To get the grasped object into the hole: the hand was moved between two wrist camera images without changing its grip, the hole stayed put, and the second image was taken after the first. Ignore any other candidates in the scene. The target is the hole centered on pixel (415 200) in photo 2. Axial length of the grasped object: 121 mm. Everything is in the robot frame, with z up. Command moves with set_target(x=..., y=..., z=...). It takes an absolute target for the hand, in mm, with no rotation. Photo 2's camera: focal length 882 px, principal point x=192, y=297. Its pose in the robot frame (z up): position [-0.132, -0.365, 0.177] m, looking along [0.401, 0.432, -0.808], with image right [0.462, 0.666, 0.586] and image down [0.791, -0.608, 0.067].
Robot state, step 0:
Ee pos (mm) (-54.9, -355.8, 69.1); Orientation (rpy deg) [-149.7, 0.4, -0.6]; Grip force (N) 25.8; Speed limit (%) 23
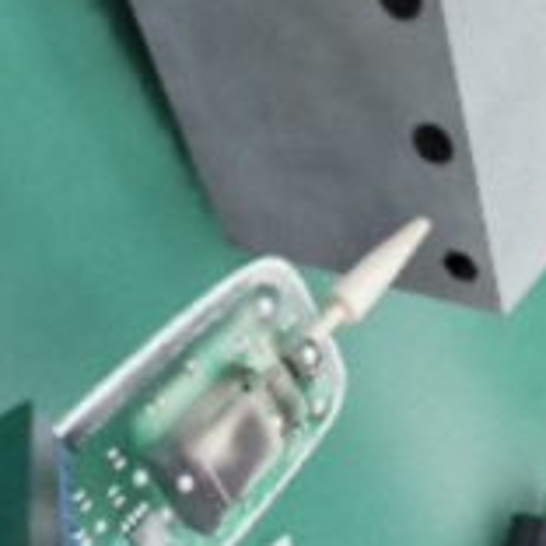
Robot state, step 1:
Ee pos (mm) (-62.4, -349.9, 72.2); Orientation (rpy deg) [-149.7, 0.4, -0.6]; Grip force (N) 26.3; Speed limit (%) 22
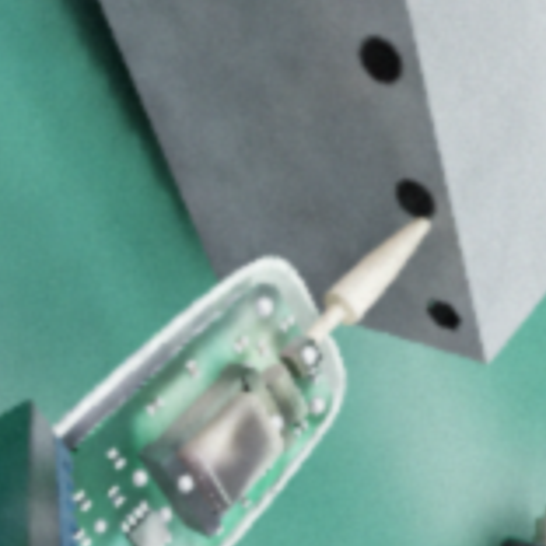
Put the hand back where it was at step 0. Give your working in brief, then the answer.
Now at (-62.4, -349.9, 72.2)
Move by (7.5, -5.9, -3.1)
x: -62.4 + 7.5 = -54.9
y: -349.9 - 5.9 = -355.8
z: 72.2 - 3.1 = 69.1
Final answer: set_target(x=-54.9, y=-355.8, z=69.1)
